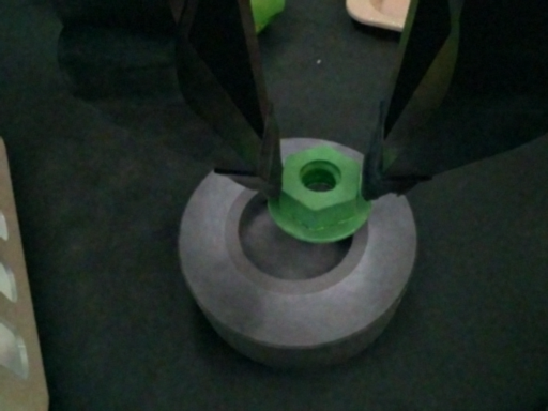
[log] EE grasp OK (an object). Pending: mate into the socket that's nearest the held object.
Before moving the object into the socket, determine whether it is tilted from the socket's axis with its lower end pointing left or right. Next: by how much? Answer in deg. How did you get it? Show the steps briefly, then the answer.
Lower end at (319, 199)
10 mm back along its center line: (320, 180)
If it were straight, that would be at (319, 182)
The difference has a component of 0.4 px right
At about 3.19 px/mm, that's 0.4 / 3.19 = 0.1 mm
Its top leans asin(0.1 / 10) = 1° that way, so its lower end points left
=> Left, 1°
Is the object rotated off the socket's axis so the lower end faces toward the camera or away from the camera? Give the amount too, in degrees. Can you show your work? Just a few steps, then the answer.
If it were straight, the object would be seen about 33° from end-on
It's seen about 37° from end-on
Its top leans 37 - 33 = 4° away from the camera, so its lower end points toward the camera
=> Toward, 4°
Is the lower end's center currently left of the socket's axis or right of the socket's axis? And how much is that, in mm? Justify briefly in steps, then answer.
Lower end at (319, 199), socket at (295, 226)
Gap along the axis ≈ 2.0 mm
Pushed straight in, it lands at (318, 203)
Its miss has a component of 23.7 px right
Scale that way ≈ 3.01 px/mm
Offset = 23.7 / 3.01 = 7.9 mm
=> Right, 7.9 mm
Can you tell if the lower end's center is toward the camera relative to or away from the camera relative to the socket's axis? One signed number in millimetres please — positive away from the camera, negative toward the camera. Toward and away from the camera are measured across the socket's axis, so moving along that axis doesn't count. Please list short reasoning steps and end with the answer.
Lower end at (319, 199), socket at (295, 226)
Gap along the axis ≈ 2.0 mm
Pushed straight in, it lands at (318, 203)
Its miss has a component of 23.2 px away from the camera
Scale that way ≈ 2.56 px/mm
Offset = 23.2 / 2.56 = 9.1 mm
=> 9.1
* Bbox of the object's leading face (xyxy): [267, 161, 370, 243]
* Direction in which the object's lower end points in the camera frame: [0.06, 0.60, 0.80]
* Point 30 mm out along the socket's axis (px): (292, 171)
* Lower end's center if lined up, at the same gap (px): (295, 223)
